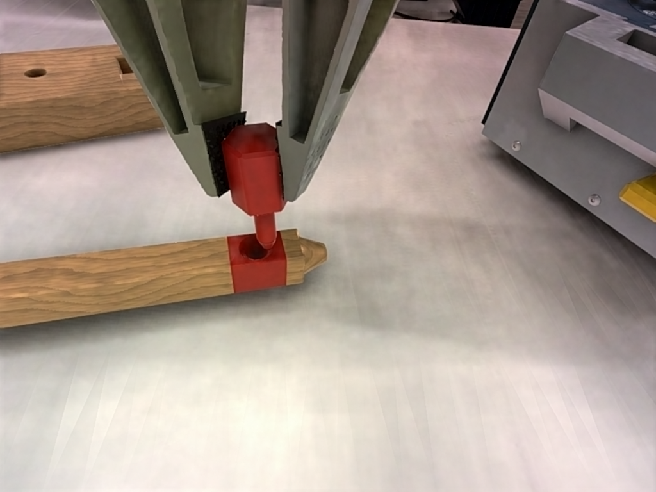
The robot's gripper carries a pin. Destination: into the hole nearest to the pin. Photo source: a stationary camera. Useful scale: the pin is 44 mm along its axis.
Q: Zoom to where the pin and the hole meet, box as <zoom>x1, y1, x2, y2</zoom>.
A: <zoom>190, 160, 320, 290</zoom>
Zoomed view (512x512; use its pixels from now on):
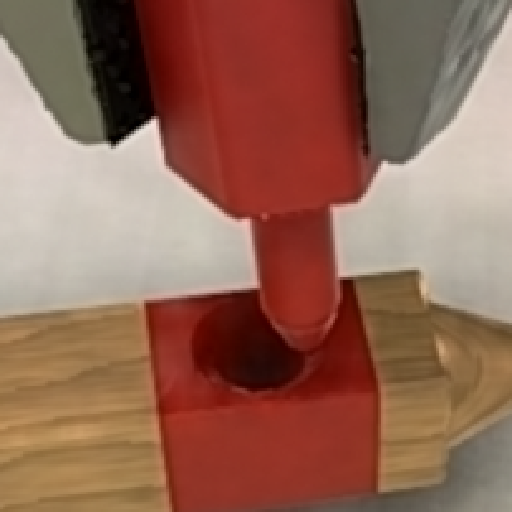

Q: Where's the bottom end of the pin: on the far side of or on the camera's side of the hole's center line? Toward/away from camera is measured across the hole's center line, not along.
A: camera's side

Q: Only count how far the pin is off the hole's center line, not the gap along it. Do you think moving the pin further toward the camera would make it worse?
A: Yes

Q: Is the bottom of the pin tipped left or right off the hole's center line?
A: right

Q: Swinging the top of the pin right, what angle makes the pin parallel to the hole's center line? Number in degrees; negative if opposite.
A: 3

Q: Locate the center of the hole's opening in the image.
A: x=259, y=342

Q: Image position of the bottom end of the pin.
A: x=305, y=339

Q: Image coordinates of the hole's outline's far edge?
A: x=258, y=298

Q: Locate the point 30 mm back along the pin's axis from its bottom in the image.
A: x=273, y=71

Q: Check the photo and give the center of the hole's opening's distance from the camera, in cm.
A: 14.8 cm

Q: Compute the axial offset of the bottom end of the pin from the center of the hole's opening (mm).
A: 3.3 mm

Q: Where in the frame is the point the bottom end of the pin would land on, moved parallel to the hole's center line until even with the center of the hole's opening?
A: x=306, y=363
